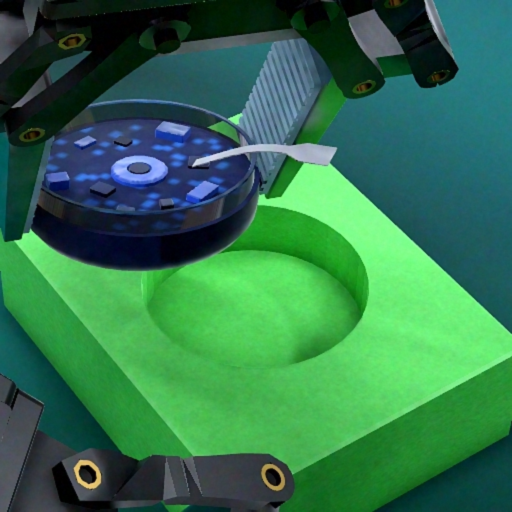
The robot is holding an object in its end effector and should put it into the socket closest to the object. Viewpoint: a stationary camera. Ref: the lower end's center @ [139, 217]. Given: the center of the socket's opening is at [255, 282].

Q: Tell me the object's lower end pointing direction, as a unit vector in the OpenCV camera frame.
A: [-0.03, 0.84, 0.54]
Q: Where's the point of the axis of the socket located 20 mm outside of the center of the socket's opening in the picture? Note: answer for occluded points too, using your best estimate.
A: [257, 233]
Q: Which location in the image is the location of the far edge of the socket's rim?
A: [253, 204]
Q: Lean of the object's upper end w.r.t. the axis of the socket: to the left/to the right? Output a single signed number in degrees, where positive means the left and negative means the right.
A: -1
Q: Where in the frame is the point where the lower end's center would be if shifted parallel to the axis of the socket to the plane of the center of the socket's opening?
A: [141, 297]
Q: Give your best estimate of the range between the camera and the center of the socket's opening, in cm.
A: 49.6 cm
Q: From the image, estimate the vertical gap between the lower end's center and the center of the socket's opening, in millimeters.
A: 32.3
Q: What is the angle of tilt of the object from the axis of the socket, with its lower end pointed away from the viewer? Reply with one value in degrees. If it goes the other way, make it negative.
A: -12
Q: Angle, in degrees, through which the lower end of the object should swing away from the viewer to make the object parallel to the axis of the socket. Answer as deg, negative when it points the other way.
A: 12
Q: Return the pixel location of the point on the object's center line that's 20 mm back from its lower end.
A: [139, 154]
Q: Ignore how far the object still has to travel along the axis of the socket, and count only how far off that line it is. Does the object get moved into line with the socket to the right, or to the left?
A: right
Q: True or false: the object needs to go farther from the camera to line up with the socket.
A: True
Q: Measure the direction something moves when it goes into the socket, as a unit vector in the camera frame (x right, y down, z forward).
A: [-0.03, 0.71, 0.70]
